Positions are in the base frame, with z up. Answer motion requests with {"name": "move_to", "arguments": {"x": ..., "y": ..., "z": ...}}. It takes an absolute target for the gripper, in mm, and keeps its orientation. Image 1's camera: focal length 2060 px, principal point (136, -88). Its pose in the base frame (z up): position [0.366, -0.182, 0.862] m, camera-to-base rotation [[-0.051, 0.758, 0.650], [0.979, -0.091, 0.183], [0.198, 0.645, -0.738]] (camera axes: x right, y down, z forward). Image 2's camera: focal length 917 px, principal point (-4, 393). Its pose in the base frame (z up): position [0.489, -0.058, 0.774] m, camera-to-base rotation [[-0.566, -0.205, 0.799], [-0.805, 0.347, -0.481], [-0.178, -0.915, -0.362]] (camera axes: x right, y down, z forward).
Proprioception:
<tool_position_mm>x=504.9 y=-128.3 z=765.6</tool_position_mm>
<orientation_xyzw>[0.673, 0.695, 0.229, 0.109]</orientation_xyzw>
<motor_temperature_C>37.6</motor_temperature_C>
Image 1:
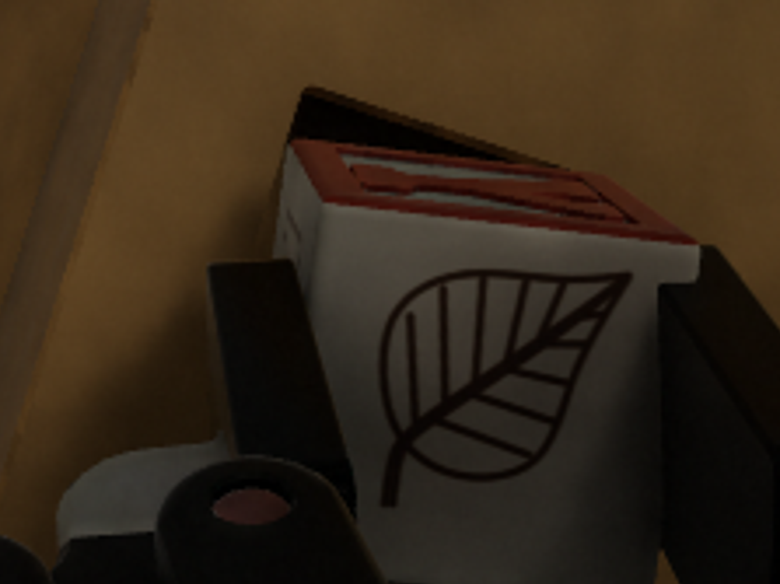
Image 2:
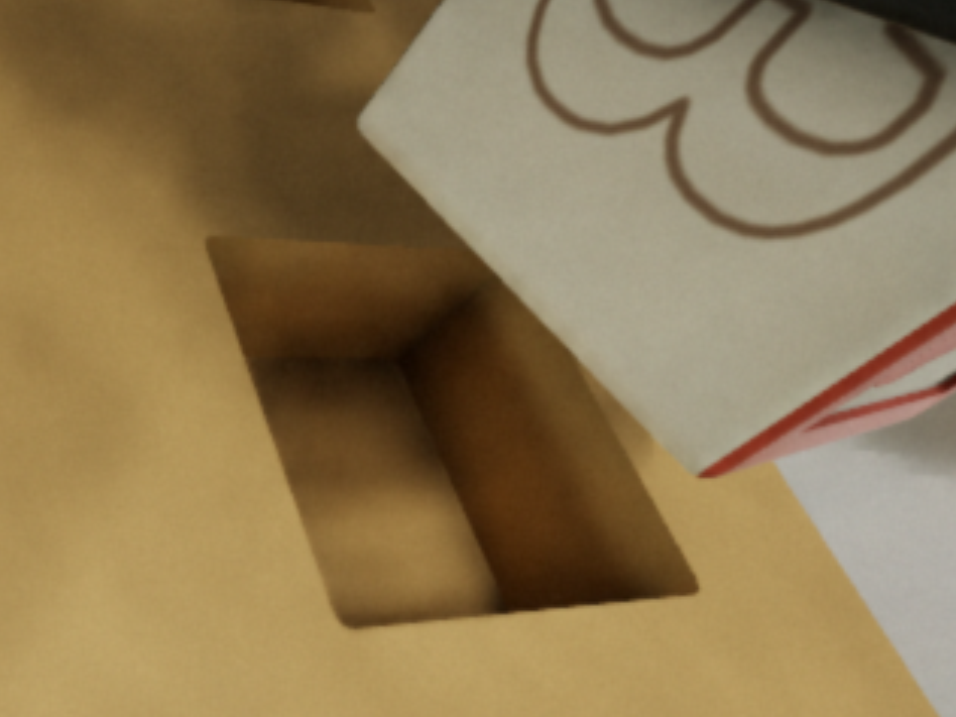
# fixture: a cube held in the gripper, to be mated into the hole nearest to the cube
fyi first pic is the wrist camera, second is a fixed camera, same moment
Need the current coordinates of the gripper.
x=504.9 y=-128.3 z=765.6
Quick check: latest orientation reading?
[0.673, 0.695, 0.229, 0.109]
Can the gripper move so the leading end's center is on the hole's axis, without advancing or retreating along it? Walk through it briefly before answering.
Now at x=504.9 y=-128.3 z=765.6
Move by x=0.1 y=3.1 z=0.1
x: 504.9 + 0.1 = 505.0
y: -128.3 + 3.1 = -125.2
z: 765.6 + 0.1 = 765.7
Answer: {"name": "move_to", "arguments": {"x": 505.0, "y": -125.2, "z": 765.7}}
